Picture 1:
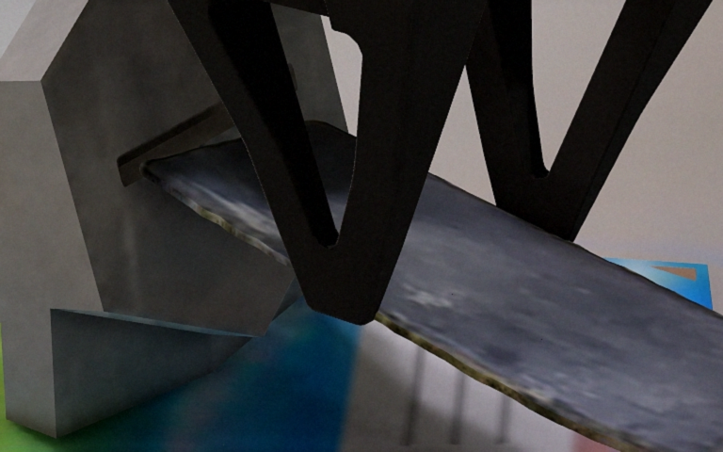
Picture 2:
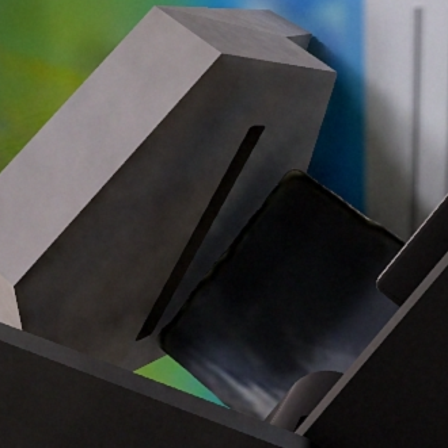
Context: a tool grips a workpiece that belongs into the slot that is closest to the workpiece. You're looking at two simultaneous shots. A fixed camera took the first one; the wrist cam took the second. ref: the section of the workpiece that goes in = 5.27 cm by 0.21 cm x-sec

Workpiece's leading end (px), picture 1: (225, 142)
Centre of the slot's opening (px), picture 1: (210, 122)
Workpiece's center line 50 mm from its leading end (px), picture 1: (404, 237)
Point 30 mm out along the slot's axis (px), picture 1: (322, 122)
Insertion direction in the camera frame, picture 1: [-0.77, -0.02, 0.63]
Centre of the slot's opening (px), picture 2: (196, 239)
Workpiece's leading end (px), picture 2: (217, 255)
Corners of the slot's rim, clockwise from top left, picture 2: (251, 125), (266, 125), (151, 334), (133, 342)
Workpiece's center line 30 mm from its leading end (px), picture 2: (327, 336)
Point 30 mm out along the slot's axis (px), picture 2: (304, 327)
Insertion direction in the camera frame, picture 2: [-0.76, -0.59, 0.25]
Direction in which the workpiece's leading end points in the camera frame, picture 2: [-0.79, -0.60, -0.12]
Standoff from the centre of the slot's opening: 4.4 mm
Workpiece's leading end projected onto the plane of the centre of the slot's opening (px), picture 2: (202, 243)
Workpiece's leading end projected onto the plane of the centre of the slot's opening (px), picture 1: (209, 142)
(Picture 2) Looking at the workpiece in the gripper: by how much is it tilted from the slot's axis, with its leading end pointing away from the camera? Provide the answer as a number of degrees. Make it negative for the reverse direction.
-21.3
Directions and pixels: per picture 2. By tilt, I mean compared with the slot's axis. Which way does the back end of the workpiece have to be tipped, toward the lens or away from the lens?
Toward the lens
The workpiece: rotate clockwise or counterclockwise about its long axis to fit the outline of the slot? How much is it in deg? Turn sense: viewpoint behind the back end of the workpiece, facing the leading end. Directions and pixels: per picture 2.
Counterclockwise, 8.9°
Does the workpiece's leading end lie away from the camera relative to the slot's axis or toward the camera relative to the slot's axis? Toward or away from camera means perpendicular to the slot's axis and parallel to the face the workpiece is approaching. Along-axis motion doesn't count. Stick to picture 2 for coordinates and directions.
Away
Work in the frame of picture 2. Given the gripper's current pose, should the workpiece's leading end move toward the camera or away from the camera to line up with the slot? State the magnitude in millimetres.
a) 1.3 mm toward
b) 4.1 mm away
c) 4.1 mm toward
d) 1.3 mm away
c
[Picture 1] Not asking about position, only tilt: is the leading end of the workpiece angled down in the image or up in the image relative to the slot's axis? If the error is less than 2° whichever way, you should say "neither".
Up
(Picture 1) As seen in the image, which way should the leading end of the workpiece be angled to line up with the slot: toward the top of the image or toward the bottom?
bottom
